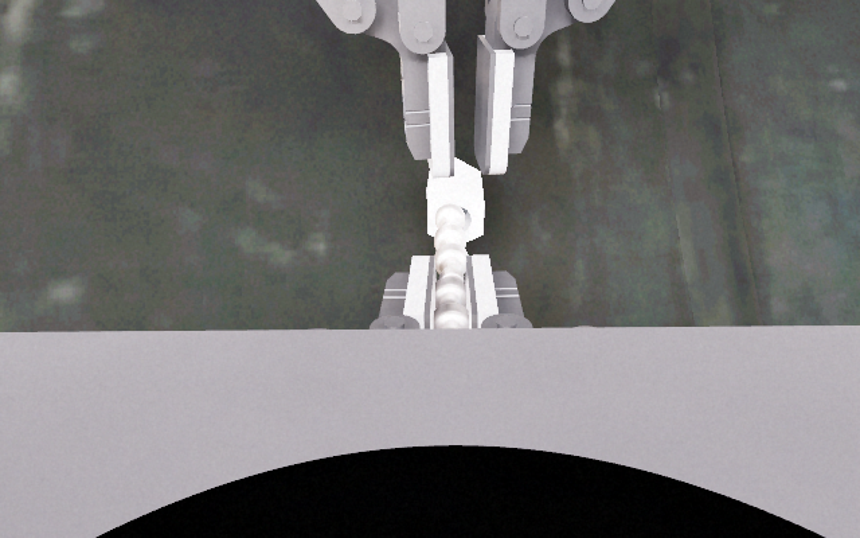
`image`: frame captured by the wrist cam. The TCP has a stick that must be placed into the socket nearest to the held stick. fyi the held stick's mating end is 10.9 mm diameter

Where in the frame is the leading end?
x=450, y=216
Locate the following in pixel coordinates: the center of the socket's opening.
x=455, y=220
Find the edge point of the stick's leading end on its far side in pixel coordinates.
x=450, y=229
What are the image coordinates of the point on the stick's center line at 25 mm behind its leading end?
x=450, y=250
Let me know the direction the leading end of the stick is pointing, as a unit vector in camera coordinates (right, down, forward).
[0.02, -0.52, 0.85]
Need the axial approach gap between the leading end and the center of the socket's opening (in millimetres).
2
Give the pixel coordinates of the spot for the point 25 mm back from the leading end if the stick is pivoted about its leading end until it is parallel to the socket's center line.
x=450, y=249
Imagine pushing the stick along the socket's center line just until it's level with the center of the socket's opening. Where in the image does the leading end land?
x=449, y=213
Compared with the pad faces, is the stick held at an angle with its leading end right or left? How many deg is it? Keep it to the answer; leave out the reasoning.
0.1° left
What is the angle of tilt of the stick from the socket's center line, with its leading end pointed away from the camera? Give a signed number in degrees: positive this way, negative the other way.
-0.5
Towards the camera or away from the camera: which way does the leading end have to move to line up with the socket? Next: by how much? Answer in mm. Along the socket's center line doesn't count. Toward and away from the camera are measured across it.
3 mm away
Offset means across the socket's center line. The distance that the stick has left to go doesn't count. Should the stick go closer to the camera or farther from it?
Farther
